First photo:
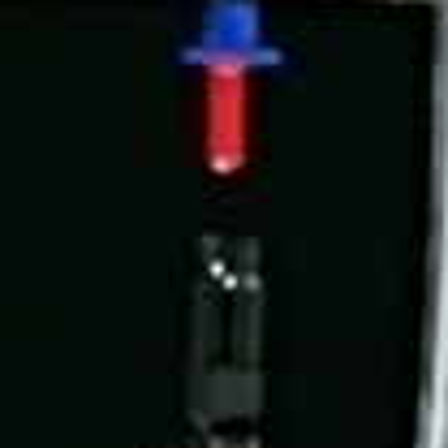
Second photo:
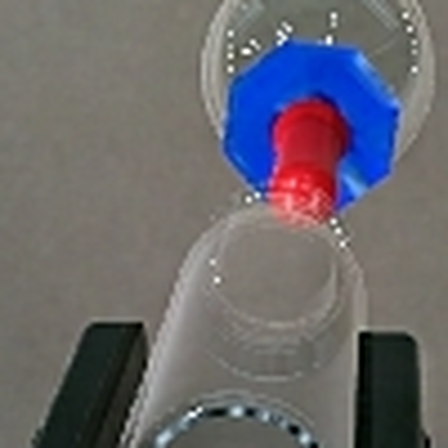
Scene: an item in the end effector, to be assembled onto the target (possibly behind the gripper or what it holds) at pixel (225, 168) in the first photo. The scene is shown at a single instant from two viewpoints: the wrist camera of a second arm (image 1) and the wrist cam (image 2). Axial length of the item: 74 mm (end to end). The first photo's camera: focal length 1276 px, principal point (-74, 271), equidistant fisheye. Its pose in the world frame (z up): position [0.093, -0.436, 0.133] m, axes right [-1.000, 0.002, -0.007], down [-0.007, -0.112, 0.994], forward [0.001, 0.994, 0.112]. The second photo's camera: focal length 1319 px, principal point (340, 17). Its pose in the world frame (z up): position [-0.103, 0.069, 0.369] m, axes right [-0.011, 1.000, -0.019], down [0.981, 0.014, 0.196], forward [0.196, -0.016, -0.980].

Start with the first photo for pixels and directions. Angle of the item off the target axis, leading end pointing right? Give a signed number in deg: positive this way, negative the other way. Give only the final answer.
0
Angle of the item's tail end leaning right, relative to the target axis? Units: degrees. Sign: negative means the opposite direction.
0
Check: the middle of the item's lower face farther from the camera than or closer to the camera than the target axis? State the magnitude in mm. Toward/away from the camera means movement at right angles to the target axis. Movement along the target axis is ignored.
Closer, 1.7 mm
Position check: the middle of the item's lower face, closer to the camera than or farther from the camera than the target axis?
Closer
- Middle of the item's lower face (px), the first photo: (230, 237)
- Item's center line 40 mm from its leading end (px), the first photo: (226, 337)
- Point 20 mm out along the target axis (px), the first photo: (224, 218)
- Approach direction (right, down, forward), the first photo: [0.01, -0.99, -0.11]
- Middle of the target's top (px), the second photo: (301, 204)
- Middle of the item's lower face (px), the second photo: (279, 249)
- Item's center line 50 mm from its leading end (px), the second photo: (252, 405)
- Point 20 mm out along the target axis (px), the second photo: (296, 245)
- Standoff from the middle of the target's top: 27.2 mm
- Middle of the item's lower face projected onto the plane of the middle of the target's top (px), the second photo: (289, 192)
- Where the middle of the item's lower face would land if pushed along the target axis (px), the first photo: (232, 168)
